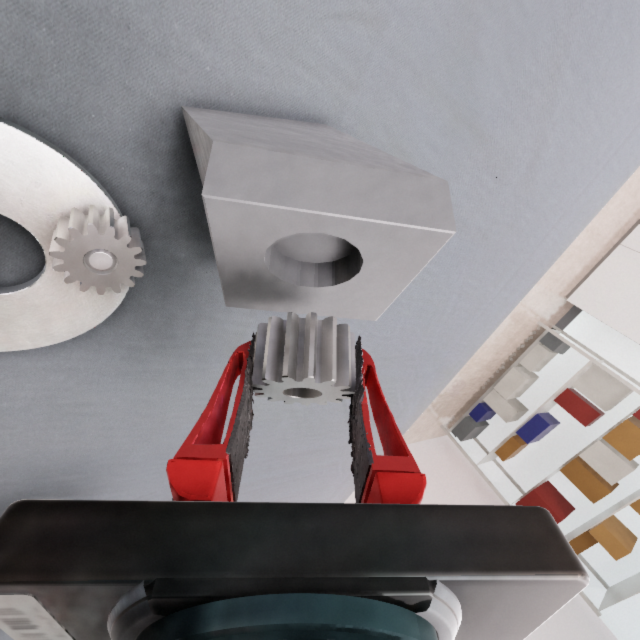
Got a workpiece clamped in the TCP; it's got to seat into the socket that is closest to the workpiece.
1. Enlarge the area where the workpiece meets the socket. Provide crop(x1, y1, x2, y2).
crop(210, 160, 460, 410)
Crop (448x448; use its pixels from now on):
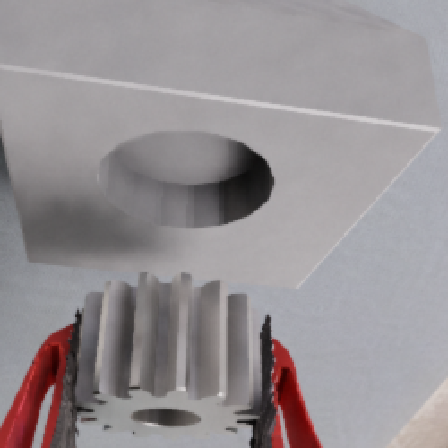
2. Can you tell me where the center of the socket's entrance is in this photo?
(185, 186)
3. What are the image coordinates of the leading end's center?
(171, 313)
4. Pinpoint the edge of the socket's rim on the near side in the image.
(188, 129)
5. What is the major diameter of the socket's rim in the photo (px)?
176 px
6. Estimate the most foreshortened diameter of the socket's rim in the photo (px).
97 px
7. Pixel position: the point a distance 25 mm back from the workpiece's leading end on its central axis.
(165, 416)
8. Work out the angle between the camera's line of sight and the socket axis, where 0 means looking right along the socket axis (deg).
57°
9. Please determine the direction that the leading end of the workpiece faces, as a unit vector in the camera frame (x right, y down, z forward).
[0.03, -0.88, 0.47]
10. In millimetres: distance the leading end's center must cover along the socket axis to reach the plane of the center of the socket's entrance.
34.7 mm
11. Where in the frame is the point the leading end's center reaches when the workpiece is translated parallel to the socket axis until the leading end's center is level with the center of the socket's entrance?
(176, 190)
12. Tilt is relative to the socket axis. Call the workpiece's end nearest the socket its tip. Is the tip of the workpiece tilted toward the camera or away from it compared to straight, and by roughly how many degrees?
Away from the camera, 5°
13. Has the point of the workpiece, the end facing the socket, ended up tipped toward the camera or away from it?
Away from it
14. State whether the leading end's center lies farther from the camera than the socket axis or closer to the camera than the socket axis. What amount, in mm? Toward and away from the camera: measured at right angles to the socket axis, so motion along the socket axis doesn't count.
farther, 2.5 mm
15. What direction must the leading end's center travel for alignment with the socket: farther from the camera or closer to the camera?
closer
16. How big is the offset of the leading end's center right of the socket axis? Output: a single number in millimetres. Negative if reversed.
-2.3
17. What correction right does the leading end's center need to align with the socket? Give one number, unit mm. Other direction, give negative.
2.3
